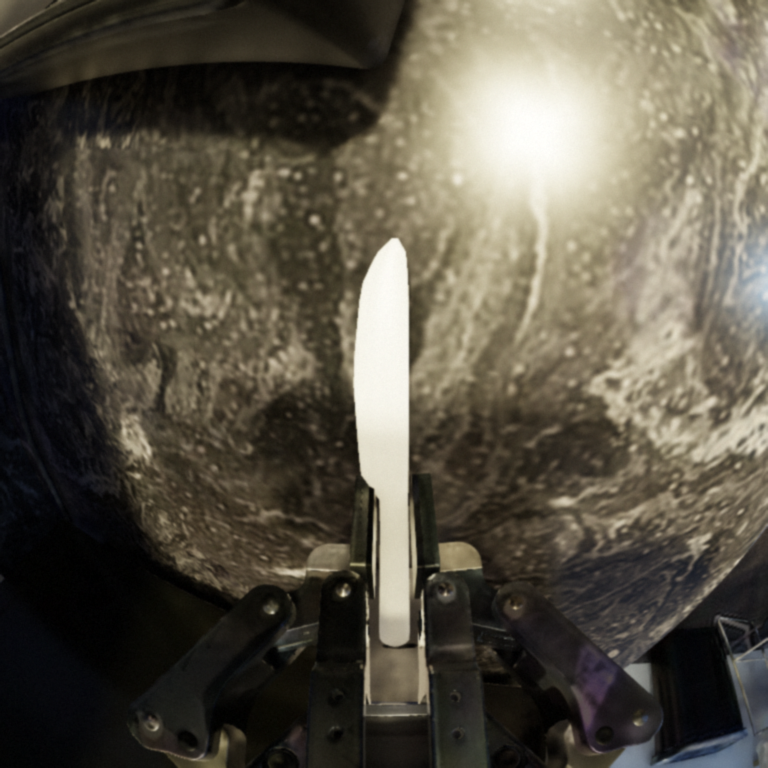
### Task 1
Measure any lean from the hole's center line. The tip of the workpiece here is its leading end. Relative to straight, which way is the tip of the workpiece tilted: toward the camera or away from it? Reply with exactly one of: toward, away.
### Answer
toward

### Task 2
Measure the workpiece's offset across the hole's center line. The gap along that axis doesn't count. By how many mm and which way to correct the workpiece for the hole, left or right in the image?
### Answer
2.1 mm right

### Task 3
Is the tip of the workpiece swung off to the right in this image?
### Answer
No.
